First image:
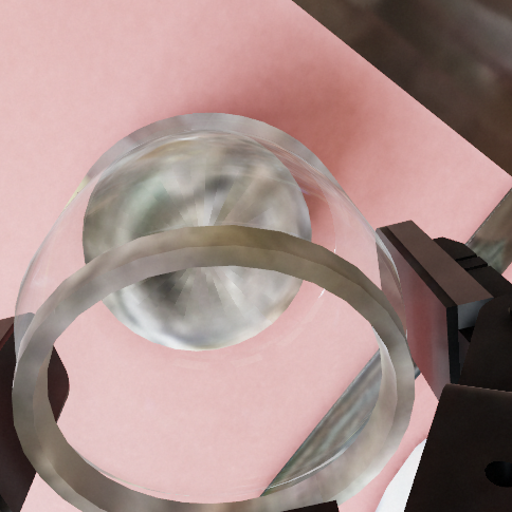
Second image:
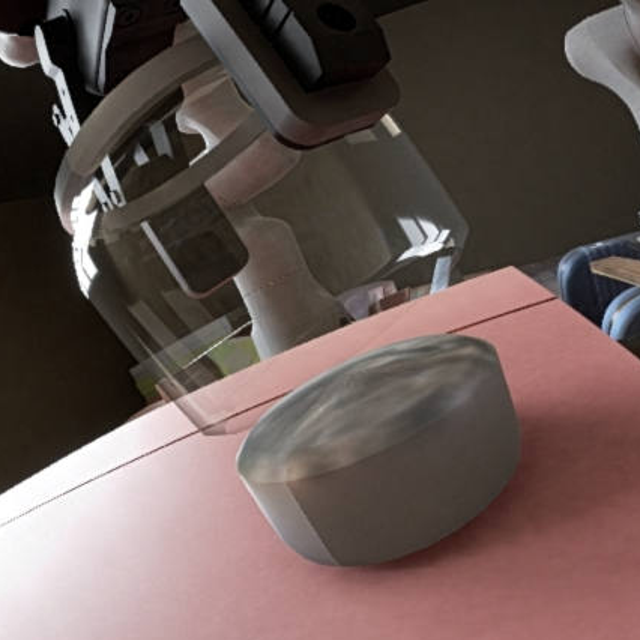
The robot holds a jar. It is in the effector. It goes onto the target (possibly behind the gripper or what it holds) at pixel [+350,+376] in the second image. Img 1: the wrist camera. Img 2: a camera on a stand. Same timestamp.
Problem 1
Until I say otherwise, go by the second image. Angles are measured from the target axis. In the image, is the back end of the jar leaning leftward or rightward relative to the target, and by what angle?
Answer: Leftward, 14°
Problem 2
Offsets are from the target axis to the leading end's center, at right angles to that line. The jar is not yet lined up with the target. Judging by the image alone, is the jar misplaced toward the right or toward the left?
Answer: Toward the right
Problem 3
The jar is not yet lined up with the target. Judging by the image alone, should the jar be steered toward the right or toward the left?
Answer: Toward the left
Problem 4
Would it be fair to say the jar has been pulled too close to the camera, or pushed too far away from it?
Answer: pulled
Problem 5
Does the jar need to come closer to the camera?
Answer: No.
